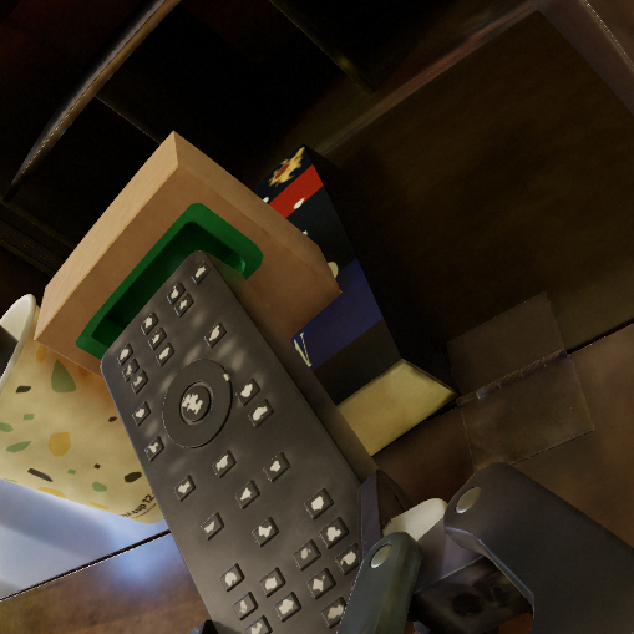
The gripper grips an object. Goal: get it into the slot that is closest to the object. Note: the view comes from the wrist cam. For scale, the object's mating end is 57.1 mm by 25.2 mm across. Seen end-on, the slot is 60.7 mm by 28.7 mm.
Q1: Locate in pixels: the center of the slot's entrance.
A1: (166, 299)

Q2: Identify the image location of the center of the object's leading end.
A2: (167, 315)

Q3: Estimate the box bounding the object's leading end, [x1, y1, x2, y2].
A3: [98, 246, 237, 374]

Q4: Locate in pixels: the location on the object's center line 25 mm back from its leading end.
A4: (194, 362)

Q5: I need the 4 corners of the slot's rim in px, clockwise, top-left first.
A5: (190, 218), (251, 263), (147, 370), (88, 335)

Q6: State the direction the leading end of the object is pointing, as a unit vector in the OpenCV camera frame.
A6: [-0.42, -0.73, 0.55]

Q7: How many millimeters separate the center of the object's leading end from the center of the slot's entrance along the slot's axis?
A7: 10 mm

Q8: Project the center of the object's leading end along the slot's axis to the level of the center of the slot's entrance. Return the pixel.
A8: (166, 299)

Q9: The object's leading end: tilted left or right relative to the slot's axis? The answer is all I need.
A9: Left

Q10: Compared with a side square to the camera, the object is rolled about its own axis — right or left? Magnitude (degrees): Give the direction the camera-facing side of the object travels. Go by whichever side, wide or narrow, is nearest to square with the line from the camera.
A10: Left, 26°

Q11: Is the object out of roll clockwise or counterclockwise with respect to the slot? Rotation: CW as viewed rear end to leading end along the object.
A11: Clockwise

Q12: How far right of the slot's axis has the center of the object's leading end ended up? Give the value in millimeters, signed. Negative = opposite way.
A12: 0

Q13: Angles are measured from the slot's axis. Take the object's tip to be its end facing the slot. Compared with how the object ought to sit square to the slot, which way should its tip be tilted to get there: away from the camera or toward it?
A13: Away from the camera
